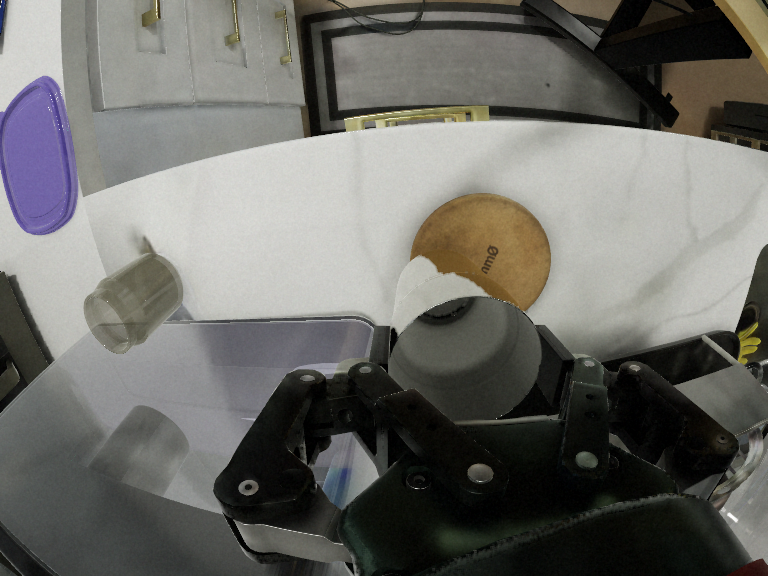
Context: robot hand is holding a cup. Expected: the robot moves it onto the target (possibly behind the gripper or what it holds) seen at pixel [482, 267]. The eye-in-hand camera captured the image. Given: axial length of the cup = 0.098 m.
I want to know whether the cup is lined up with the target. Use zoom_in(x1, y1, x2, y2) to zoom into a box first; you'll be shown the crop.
zoom_in(260, 100, 690, 530)
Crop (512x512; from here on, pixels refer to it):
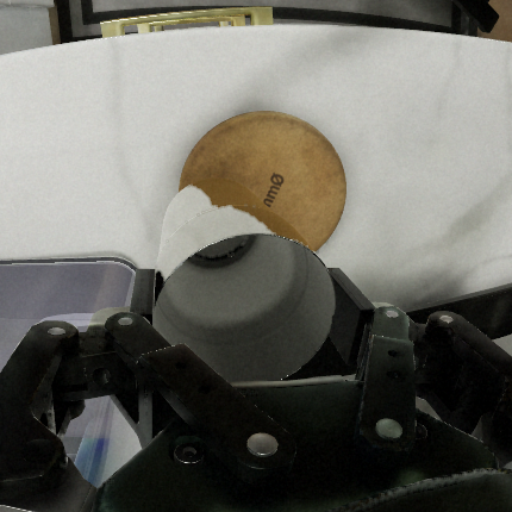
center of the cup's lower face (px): (212, 222)
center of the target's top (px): (265, 199)
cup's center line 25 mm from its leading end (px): (218, 240)
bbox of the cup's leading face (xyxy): [170, 181, 254, 261]
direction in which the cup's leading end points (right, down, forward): [0.01, -0.36, 0.93]
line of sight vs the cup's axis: 22°
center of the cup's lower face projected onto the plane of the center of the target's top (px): (212, 214)

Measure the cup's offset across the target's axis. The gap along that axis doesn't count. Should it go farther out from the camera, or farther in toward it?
Farther in toward the camera, 2.7 mm.

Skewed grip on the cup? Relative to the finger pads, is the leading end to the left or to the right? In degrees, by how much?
left, 1°

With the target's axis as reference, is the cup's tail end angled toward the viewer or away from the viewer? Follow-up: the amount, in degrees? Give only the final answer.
toward, 4°

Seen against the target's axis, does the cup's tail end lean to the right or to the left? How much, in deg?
right, 7°

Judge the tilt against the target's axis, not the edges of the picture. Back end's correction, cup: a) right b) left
b
